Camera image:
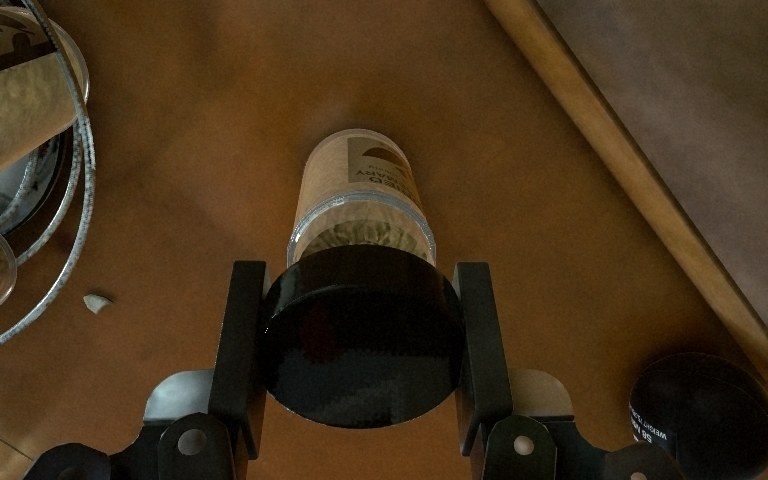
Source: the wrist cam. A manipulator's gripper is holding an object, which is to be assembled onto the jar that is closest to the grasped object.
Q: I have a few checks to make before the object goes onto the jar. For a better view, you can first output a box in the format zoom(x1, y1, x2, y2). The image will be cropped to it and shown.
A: zoom(180, 30, 630, 480)
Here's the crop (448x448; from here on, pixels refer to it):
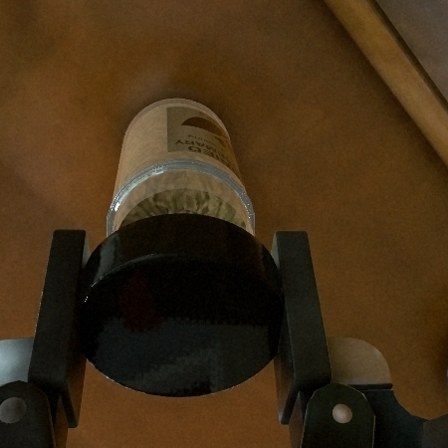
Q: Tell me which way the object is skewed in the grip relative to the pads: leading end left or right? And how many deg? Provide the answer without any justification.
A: 0°
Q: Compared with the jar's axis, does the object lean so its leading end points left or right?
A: right
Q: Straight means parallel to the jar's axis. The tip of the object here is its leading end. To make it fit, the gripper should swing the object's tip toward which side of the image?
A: Left
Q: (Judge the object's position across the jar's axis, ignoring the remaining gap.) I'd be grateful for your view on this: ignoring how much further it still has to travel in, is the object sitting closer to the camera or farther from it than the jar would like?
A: closer
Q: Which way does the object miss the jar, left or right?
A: left
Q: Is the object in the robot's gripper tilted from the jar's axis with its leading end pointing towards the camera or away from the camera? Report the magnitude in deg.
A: towards, 13°
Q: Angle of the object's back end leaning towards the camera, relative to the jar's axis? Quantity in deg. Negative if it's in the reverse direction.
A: -13
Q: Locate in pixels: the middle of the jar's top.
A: [182, 251]
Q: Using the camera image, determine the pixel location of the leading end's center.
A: [181, 290]
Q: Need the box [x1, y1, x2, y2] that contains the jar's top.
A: [110, 185, 254, 312]
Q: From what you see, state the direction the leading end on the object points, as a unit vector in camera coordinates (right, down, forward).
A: [-0.03, -0.60, 0.80]
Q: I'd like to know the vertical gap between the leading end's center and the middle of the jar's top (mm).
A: 32 mm
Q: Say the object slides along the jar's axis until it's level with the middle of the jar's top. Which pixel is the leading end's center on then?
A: [177, 228]
